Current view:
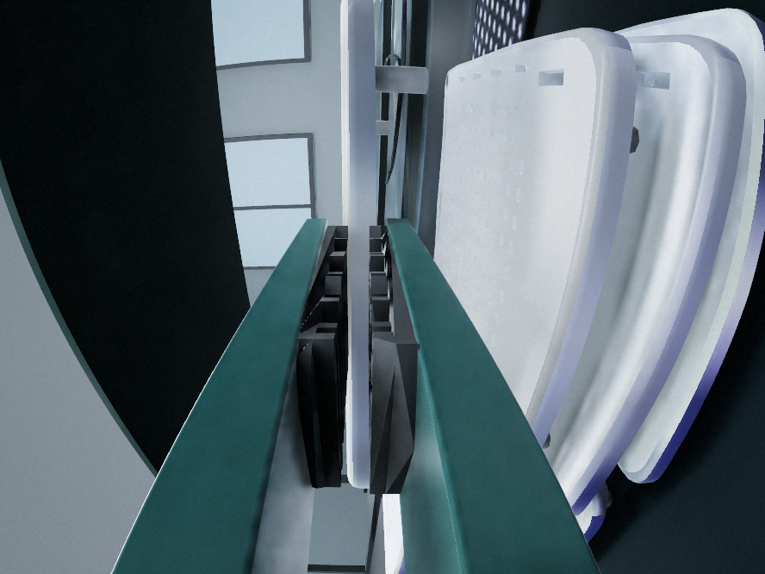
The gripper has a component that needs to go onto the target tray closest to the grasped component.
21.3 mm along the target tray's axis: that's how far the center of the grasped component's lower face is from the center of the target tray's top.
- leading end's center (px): [401, 233]
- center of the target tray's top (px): [472, 239]
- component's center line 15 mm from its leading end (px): [355, 233]
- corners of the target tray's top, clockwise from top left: [444, 63], [612, 18], [483, 522], [426, 306]
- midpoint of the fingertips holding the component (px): [356, 277]
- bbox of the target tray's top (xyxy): [426, 18, 612, 522]
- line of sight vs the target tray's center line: 73°
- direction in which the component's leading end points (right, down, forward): [1.00, -0.01, 0.00]
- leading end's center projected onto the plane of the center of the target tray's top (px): [464, 236]

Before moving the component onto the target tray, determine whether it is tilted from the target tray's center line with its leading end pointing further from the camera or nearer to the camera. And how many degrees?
further, 1°

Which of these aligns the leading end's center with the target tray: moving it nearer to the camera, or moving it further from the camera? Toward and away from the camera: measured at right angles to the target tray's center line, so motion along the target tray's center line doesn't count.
nearer

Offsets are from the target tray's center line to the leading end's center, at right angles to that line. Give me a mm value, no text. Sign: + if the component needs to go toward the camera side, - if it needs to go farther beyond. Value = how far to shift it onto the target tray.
10

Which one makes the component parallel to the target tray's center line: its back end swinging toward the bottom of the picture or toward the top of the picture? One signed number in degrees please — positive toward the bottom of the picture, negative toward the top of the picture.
-1

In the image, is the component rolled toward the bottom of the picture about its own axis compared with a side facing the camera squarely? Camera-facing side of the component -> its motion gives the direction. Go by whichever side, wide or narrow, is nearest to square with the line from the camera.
yes
